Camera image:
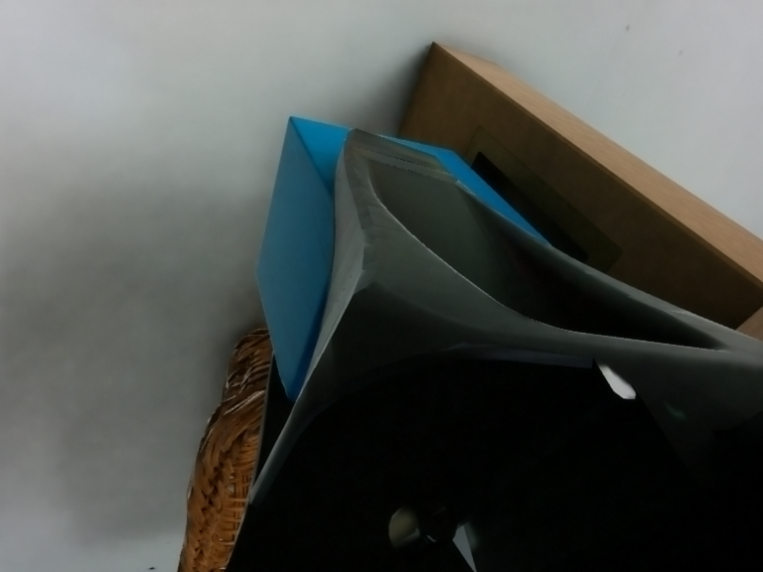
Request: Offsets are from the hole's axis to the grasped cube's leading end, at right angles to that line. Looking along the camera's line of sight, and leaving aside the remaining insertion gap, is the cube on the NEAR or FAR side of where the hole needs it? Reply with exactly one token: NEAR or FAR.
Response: NEAR
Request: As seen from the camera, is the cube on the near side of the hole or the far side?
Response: near
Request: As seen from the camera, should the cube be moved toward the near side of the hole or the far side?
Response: far
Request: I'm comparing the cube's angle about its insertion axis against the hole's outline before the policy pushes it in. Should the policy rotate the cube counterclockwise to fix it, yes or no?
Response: No.
